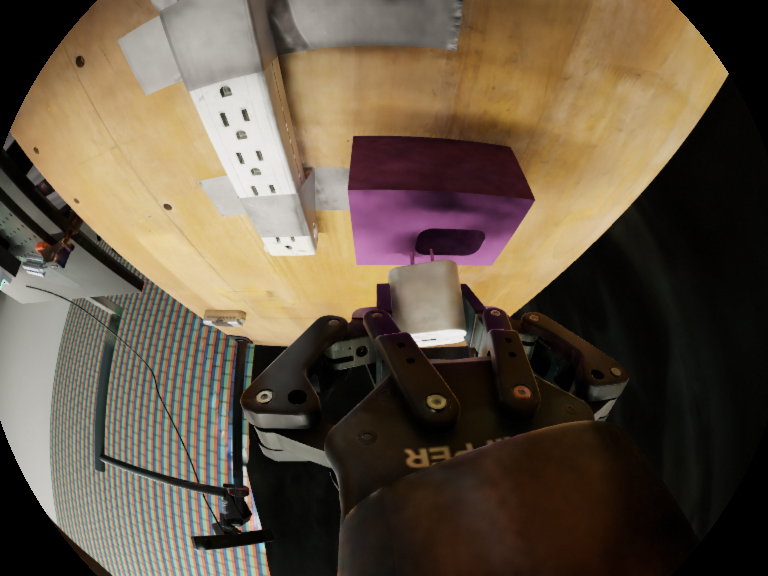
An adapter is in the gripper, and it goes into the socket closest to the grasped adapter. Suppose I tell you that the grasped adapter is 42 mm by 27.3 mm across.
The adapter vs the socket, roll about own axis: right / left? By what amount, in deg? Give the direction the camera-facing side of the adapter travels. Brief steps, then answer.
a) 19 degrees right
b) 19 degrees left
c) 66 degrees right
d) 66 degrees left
Across its leading end, its midline runs from (410, 253) to (432, 250)
Matched to the socket, that would run from (410, 251) to (432, 252)
So it's rolled about 19° left
=> b
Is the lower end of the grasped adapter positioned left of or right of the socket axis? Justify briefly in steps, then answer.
Leading end at (421, 251), socket at (450, 243)
Gap along the axis ≈ 8.2 mm
Pushed straight in, it lands at (420, 241)
Its miss has a component of 29.0 px left
Scale that way ≈ 1.51 px/mm
Offset = 29.0 / 1.51 = 19.2 mm
=> Left
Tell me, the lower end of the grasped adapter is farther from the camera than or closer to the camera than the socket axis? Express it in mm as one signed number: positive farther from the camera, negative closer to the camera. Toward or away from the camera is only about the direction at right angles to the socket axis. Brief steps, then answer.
Leading end at (421, 251), socket at (450, 243)
Gap along the axis ≈ 8.2 mm
Pushed straight in, it lands at (420, 241)
Its miss has a component of 5.4 px closer to the camera
Scale that way ≈ 0.84 px/mm
Offset = 5.4 / 0.84 = 6.4 mm
=> -6.4
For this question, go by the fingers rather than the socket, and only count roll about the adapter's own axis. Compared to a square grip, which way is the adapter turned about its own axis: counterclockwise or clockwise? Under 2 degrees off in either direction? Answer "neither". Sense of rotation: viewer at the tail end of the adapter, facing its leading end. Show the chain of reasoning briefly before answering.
Across its leading end, its midline runs from (410, 253) to (432, 250)
Square in the fingers, that would run from (410, 251) to (432, 252)
So it's rolled about 20° counterclockwise
=> Counterclockwise
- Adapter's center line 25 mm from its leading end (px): (424, 287)
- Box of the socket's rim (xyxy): [415, 228, 485, 255]
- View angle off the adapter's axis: 56 degrees
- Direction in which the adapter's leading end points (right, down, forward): [-0.01, -0.89, 0.45]
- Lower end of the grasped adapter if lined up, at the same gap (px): (451, 253)
